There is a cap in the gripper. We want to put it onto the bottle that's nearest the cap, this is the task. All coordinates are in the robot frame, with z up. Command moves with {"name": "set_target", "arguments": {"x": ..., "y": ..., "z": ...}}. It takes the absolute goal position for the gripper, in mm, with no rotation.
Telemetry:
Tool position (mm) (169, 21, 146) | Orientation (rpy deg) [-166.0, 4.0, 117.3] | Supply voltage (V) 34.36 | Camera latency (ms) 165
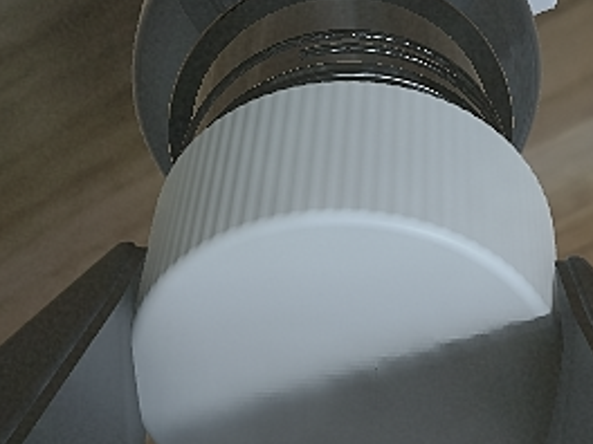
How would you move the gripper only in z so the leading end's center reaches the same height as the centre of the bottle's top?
{"name": "set_target", "arguments": {"x": 169, "y": 21, "z": 141}}
